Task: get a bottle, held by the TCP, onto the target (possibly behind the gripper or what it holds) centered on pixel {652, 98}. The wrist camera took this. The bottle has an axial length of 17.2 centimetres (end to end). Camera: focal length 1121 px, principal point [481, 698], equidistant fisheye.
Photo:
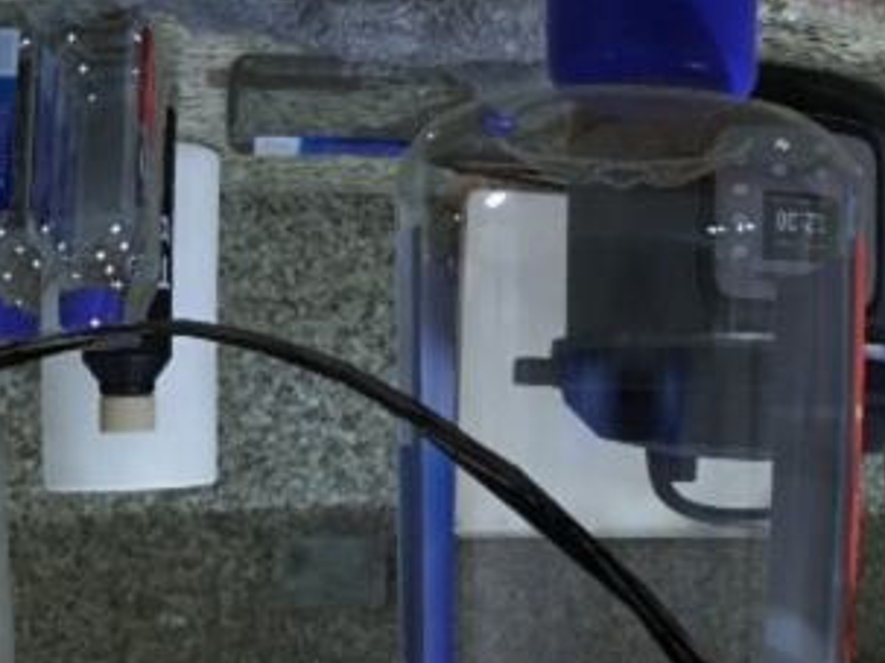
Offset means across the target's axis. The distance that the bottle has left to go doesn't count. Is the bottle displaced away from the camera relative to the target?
No
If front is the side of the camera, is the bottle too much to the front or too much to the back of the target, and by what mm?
Too much to the front, 5.8 mm.
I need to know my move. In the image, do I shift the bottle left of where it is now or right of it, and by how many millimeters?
Right of it, 4.0 mm
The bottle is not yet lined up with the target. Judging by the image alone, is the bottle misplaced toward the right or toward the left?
Toward the left
